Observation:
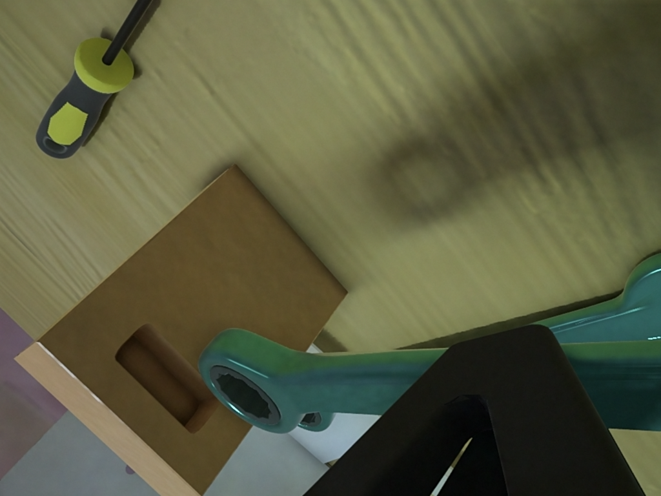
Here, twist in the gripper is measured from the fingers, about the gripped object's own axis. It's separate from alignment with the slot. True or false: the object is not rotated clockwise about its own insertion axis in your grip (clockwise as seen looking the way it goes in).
True
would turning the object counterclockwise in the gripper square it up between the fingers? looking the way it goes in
no
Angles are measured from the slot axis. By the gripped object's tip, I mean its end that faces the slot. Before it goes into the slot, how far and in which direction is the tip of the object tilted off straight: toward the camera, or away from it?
1.6° toward the camera
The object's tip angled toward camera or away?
toward
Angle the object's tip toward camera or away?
away
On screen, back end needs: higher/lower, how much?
Higher, 8.7°
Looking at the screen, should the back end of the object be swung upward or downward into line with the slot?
upward
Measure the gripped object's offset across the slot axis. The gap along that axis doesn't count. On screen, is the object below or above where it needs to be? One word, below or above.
below
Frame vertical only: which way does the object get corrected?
Toward the top
